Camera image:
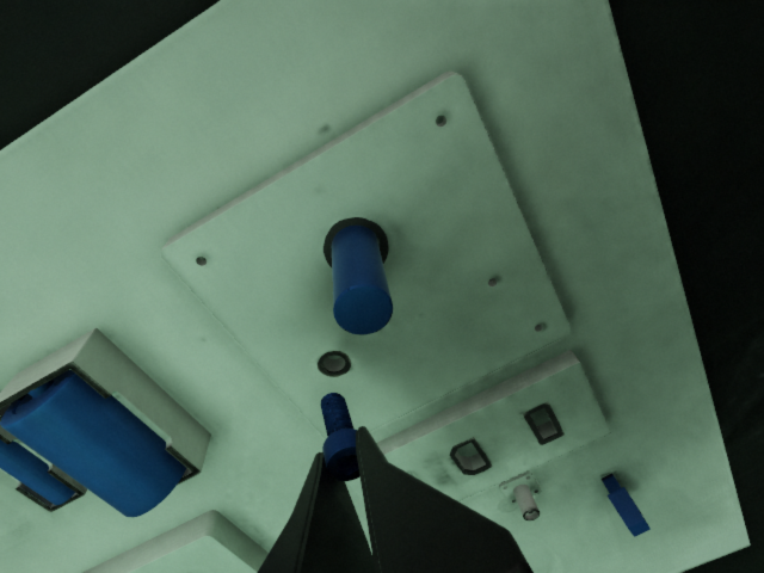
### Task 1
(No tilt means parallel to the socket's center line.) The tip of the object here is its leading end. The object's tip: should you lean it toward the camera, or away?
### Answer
toward
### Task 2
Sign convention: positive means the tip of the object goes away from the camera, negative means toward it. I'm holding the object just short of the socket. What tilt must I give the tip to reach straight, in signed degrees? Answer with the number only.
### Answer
-4
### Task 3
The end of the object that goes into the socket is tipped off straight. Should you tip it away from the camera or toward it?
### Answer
toward
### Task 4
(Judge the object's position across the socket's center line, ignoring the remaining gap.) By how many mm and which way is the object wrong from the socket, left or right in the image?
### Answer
1 mm left
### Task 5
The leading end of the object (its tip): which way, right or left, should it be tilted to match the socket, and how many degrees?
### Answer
Right, 8°
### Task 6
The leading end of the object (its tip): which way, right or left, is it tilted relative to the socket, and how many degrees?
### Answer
Left, 8°
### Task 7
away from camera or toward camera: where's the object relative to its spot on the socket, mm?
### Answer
toward camera, 7 mm
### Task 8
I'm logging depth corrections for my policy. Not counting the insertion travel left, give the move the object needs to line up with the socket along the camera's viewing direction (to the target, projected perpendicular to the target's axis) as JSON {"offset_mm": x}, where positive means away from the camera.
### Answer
{"offset_mm": 7}
